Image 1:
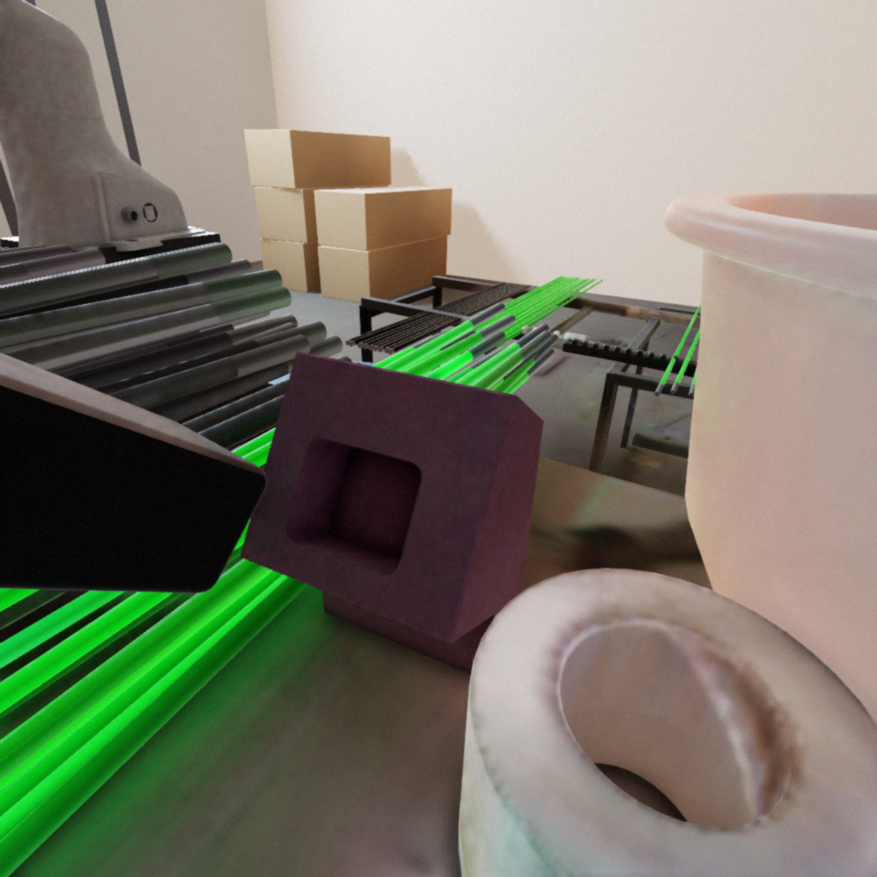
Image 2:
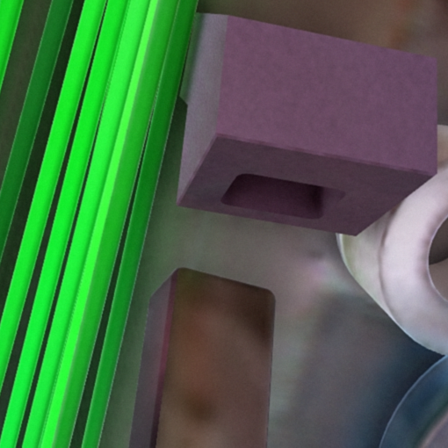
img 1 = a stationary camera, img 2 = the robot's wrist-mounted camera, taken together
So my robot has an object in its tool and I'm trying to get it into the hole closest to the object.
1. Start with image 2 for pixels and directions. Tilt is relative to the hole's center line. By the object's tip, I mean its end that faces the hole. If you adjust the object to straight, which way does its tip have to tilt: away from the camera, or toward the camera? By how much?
Toward the camera, 9 degrees
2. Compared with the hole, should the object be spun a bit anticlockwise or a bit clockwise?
anticlockwise
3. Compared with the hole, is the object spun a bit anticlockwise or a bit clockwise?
clockwise
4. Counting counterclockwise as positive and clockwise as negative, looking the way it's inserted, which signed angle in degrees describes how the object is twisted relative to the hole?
-8°
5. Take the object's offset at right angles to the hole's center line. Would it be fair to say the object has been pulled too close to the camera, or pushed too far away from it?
pushed
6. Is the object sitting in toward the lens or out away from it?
out
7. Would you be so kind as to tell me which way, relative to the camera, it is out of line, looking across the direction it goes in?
Away from the camera
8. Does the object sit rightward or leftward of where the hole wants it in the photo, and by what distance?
Leftward, 15.4 mm
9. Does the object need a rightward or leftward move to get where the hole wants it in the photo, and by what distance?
Rightward, 15.4 mm
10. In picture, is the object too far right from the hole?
No
